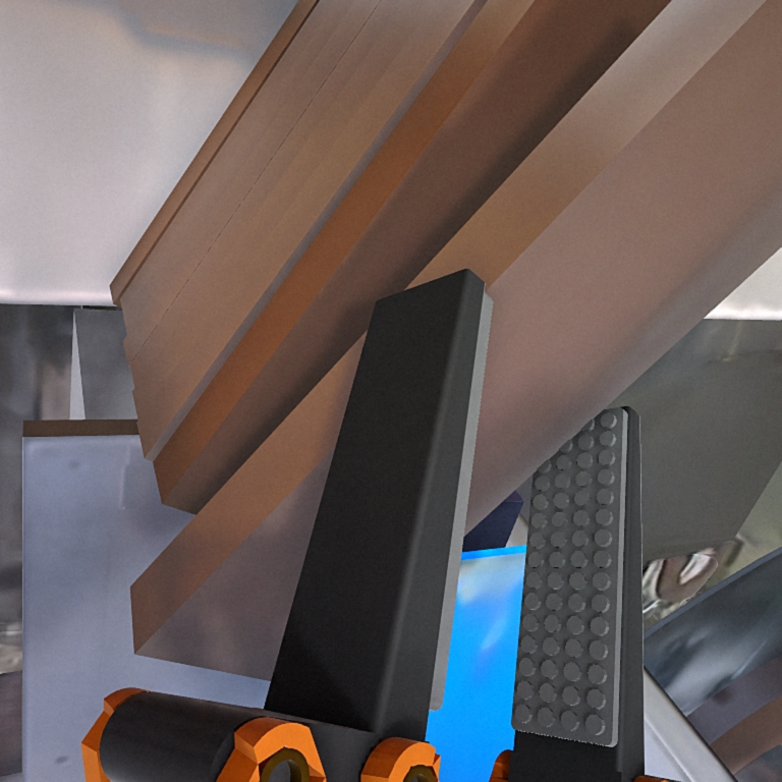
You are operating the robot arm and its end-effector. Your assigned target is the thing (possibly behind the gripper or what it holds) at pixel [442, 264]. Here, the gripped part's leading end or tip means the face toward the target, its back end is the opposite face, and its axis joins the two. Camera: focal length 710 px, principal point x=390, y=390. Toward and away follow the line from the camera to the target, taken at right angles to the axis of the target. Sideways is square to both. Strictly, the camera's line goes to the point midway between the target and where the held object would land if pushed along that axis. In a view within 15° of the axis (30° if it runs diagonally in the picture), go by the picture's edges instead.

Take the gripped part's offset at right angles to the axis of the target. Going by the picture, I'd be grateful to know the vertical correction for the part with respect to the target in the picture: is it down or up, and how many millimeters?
Up, 10.8 mm

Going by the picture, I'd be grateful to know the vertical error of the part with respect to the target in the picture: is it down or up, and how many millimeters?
Down, 10.8 mm

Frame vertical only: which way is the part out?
Toward the bottom

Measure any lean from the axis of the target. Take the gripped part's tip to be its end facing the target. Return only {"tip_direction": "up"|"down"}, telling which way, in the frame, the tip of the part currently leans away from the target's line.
{"tip_direction": "up"}

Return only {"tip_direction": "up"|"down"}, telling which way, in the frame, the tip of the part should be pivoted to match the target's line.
{"tip_direction": "down"}

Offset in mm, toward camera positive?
1.5 mm

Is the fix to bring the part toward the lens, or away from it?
Away from the lens, 1.5 mm.

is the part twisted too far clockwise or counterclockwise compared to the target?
clockwise

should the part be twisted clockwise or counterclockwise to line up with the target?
counterclockwise

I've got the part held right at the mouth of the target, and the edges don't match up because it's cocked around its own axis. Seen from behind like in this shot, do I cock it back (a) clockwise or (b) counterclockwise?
b
